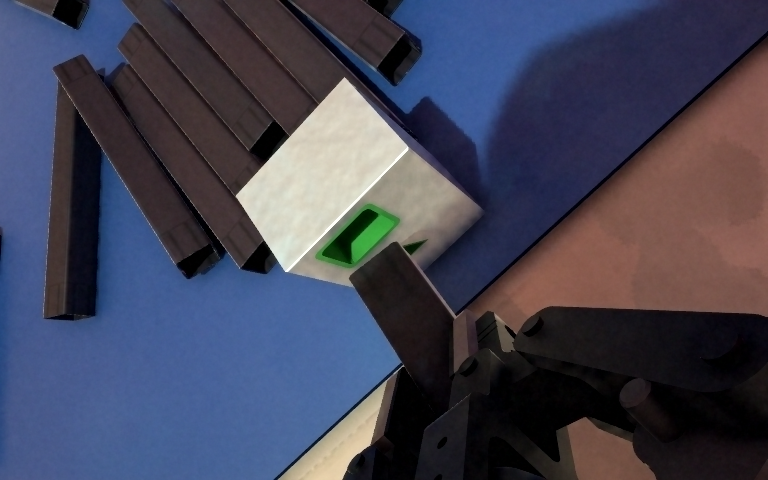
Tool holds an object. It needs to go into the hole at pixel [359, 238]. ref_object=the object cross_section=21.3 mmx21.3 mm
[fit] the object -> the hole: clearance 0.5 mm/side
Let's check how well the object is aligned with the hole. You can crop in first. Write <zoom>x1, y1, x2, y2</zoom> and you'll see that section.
<zoom>280, 170, 520, 410</zoom>
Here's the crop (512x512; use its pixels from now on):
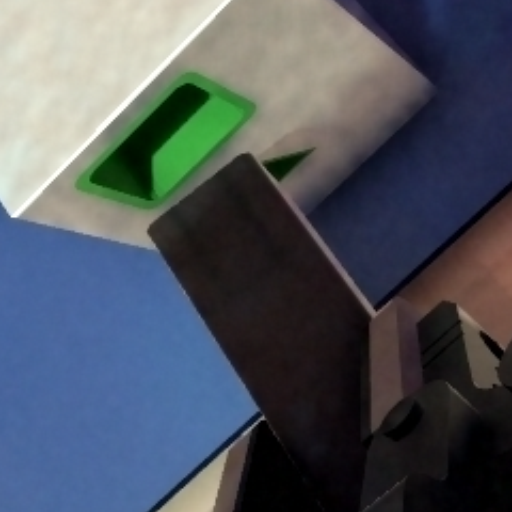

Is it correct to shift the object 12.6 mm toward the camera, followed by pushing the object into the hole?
Not yet. Swing the object's rear end 2 degrees right and 6 degrees away from the camera, pivoting on its leading end. Turn it 10 degrees counterclockwise, as seen from its rear end. Then make that move, and guide it straight in.

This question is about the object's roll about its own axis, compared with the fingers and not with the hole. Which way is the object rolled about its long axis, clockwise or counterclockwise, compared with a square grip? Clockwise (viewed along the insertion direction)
Clockwise
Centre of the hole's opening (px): (169, 145)
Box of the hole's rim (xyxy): [84, 79, 248, 202]
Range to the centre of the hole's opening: 18.5 cm
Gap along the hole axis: 8.8 mm
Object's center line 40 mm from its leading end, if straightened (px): (365, 403)
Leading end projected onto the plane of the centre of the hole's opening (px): (189, 173)
